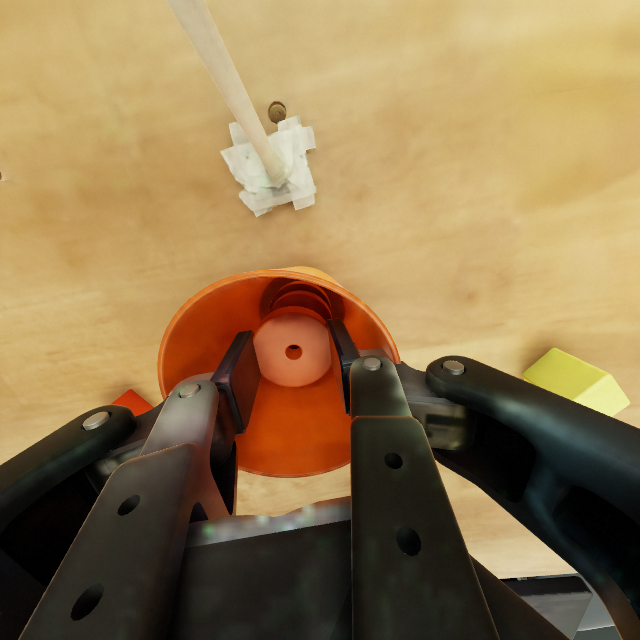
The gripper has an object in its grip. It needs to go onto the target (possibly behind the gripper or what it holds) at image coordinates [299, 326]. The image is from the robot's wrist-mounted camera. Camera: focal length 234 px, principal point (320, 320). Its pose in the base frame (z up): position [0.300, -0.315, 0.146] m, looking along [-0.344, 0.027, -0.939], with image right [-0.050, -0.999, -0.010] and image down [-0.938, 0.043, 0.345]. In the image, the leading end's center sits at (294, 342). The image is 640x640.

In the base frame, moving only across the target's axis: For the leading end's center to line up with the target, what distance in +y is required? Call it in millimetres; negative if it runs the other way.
-0.7
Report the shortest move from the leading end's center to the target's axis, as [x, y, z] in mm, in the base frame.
[-0.1, -0.7, 0.0]
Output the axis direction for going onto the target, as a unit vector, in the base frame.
[0.00, 0.00, -1.00]
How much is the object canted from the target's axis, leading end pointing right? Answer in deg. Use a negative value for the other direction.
-6
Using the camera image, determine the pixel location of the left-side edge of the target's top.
(266, 318)
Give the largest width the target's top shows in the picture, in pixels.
67 px
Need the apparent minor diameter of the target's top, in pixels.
61 px
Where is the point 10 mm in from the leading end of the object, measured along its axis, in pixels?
(293, 352)
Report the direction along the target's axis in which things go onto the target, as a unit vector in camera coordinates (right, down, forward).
[0.01, -0.34, 0.94]
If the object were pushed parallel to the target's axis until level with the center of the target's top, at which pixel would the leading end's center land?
(298, 326)
